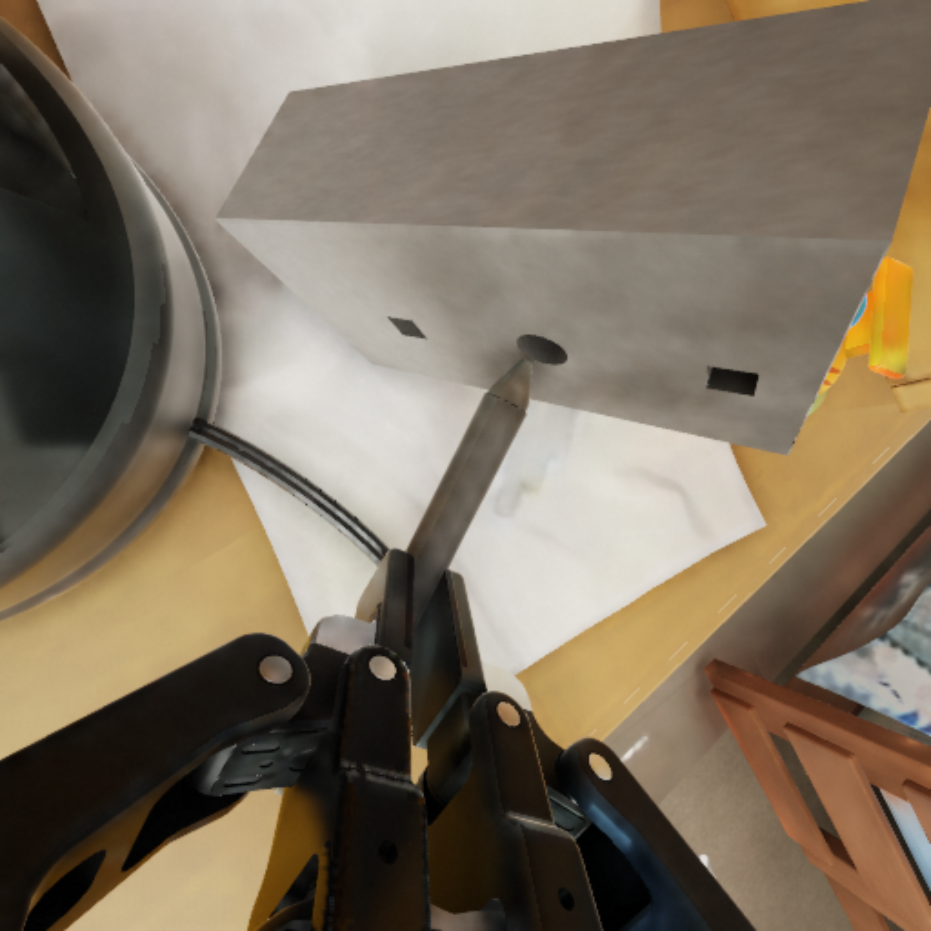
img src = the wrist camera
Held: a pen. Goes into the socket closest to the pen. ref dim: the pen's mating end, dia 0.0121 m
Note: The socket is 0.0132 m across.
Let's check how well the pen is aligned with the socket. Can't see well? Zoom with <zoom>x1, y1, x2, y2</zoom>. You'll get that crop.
<zoom>370, 280, 620, 530</zoom>
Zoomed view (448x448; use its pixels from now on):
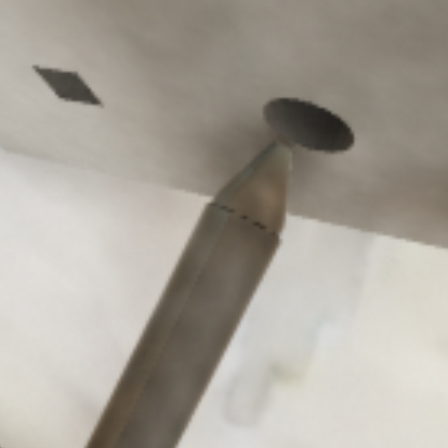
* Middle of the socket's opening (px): (308, 126)
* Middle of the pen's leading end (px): (283, 143)
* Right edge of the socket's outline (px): (353, 144)
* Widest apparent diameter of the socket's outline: 97 px
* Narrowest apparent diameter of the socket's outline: 44 px
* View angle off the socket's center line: 64°
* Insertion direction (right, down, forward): [0.39, -0.90, 0.18]
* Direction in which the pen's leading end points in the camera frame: [0.45, -0.89, -0.07]
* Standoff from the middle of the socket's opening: 2 mm
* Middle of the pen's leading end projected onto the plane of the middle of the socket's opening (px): (287, 134)
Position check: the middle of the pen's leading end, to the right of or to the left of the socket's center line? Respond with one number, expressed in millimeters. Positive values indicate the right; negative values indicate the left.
-2
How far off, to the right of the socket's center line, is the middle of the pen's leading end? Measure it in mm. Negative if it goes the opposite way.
-2
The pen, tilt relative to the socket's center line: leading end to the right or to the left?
Right
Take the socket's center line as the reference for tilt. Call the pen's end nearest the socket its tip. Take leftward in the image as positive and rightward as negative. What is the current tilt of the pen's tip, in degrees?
-4°
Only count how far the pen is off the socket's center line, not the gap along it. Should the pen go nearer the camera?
Yes
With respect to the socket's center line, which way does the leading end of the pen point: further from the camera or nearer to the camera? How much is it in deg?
Nearer, 14°
